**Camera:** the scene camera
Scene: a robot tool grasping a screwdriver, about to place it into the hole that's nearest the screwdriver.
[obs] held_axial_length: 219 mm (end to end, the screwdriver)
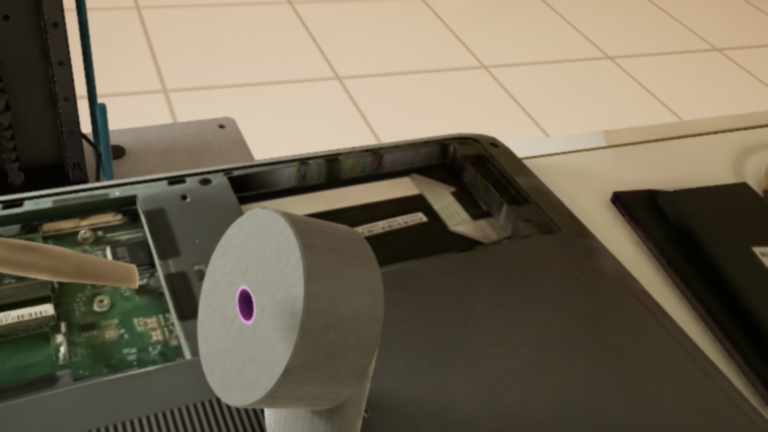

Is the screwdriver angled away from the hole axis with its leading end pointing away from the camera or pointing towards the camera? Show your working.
If it were straight, the screwdriver would be seen about 67° from end-on
It's seen about 72° from end-on
Its rear end leans 72 - 67 = 5° away from the camera, so its leading end points towards the camera
Answer: Towards
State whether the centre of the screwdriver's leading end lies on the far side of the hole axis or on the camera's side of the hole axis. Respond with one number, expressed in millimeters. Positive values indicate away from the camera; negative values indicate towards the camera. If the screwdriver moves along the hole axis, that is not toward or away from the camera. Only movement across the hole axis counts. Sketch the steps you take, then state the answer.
Leading end at (136, 276), hole at (245, 304)
Gap along the axis ≈ 27.7 mm
Pushed straight in, it lands at (245, 291)
Its miss has a component of 2.8 px away from the camera
Scale that way ≈ 2.13 px/mm
Offset = 2.8 / 2.13 = 1.3 mm
Answer: 1.3
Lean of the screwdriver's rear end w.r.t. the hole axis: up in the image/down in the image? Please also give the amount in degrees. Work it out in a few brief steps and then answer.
Leading end at (136, 276)
20 mm back along its center line: (40, 261)
If it were straight, that would be at (42, 263)
The difference has a component of 2.0 px up in the image
At about 4.94 px/mm, that's 2.0 / 4.94 = 0.4 mm
Its rear end leans asin(0.4 / 20) = 1° that way, so its leading end points down in the image
Answer: Up, 1°
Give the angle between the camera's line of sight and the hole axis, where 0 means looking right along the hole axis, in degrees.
59°
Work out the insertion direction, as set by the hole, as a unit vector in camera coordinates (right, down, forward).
[0.74, 0.19, 0.64]
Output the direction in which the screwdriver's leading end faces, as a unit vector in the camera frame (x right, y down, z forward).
[0.79, 0.20, 0.58]
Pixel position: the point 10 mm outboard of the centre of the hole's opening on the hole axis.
(208, 300)
